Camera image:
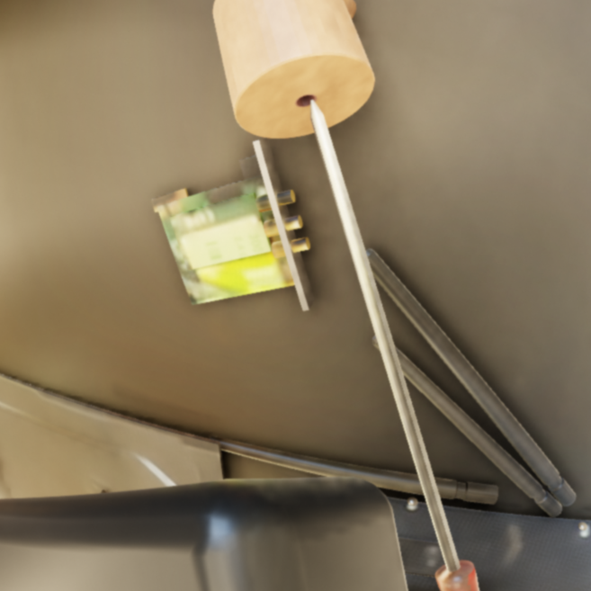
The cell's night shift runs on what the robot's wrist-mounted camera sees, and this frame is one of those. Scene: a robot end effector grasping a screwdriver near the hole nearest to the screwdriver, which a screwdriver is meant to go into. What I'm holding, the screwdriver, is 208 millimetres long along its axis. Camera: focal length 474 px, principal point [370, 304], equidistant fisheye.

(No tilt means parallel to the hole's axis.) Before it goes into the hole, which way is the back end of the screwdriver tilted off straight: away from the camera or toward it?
The back end is tilted 4° away from the camera.
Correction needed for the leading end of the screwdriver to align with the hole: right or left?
Left
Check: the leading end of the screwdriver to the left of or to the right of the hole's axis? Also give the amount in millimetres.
2 mm right
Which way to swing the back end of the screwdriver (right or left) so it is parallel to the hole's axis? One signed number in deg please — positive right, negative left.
+1
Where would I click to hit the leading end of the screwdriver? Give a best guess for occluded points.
[311, 100]
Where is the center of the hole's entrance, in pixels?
[306, 100]
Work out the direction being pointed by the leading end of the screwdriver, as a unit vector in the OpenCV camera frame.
[-0.29, -0.96, 0.05]
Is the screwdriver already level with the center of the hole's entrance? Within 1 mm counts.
Yes
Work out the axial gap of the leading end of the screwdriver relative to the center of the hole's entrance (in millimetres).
1
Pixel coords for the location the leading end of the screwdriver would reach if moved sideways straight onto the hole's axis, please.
[306, 102]
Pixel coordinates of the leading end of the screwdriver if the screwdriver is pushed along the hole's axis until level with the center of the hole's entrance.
[311, 99]
